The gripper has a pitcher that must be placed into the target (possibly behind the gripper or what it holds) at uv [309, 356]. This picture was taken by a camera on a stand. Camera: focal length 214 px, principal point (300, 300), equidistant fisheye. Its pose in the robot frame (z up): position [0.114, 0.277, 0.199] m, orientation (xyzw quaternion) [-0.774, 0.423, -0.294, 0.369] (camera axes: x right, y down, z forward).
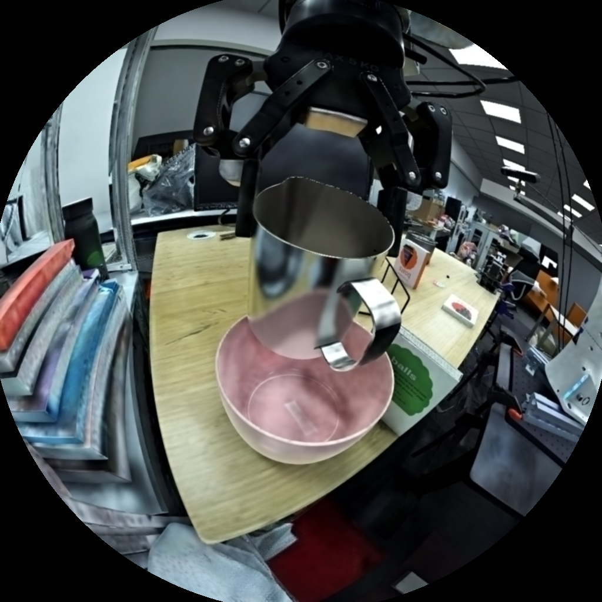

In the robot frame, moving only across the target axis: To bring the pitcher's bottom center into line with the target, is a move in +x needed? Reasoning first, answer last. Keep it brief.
Move right ≈ 13.5 mm, along [0.34, -0.94, 0.00]
Move away from the camera ≈ -29.5 mm, along [0.94, 0.34, 0.00]
x: 13.5 × 0.34 + -29.5 × 0.94 = -23.1 mm
Answer: No
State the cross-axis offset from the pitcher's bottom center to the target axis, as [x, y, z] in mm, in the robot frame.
[-23.2, -22.6, 0.0]
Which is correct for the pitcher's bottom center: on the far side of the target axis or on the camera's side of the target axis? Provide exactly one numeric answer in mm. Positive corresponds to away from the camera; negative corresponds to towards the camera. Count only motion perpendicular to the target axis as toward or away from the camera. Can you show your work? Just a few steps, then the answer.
Bottom at (299, 310), target at (309, 356)
Gap along the axis ≈ 14.8 mm
Pushed straight in, it lands at (296, 325)
Its miss has a component of 27.7 px away from the camera
Scale that way ≈ 0.94 px/mm
Offset = 27.7 / 0.94 = 29.5 mm
Answer: 29.5
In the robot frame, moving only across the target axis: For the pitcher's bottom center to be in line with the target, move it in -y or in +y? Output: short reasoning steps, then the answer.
Move right ≈ 13.5 mm, along [0.34, -0.94, 0.00]
Move away from the camera ≈ -29.5 mm, along [0.94, 0.34, 0.00]
y: 13.5 × -0.94 + -29.5 × 0.34 = -22.7 mm
Answer: -y
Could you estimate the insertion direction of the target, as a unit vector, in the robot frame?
[0.00, 0.00, -1.00]
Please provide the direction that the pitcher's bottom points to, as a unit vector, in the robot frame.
[0.27, 0.17, -0.95]
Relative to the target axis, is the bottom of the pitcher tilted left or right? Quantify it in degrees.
4 deg left
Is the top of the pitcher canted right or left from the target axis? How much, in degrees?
4 deg right
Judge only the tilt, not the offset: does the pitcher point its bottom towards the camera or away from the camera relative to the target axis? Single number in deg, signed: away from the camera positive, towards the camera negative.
18
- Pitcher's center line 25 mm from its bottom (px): (305, 289)
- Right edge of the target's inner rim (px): (391, 370)
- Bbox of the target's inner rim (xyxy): [217, 304, 391, 442]
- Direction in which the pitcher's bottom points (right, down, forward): [-0.16, 0.59, 0.79]
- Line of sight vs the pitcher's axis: 35 deg
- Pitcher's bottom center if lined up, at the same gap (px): (312, 341)
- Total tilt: 19 deg
